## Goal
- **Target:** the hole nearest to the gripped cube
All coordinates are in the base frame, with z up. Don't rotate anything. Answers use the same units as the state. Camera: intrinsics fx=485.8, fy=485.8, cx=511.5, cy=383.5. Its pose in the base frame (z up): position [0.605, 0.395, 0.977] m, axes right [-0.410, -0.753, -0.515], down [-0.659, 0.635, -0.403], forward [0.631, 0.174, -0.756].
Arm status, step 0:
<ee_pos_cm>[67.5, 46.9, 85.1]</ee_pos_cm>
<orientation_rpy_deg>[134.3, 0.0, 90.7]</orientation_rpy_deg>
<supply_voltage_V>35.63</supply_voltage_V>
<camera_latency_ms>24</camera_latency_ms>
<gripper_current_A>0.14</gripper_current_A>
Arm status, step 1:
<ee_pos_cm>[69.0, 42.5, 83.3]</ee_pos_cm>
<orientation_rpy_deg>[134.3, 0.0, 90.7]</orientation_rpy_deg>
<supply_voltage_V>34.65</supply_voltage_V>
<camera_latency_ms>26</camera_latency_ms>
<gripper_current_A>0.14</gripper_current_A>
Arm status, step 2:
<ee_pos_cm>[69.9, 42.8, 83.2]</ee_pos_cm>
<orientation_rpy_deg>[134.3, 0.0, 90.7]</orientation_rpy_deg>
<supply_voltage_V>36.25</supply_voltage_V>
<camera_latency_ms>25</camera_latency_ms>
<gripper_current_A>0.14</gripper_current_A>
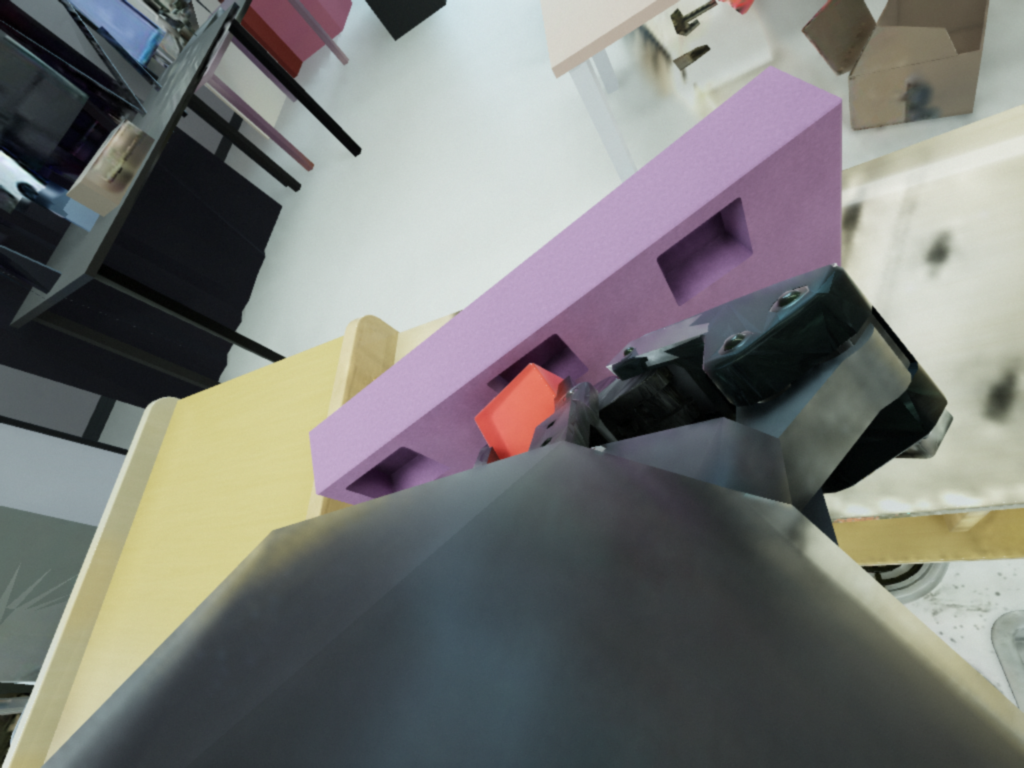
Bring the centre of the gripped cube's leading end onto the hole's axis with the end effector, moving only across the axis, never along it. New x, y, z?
[69.8, 42.0, 82.6]
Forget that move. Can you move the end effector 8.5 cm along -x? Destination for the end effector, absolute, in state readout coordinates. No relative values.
[61.4, 42.8, 83.2]
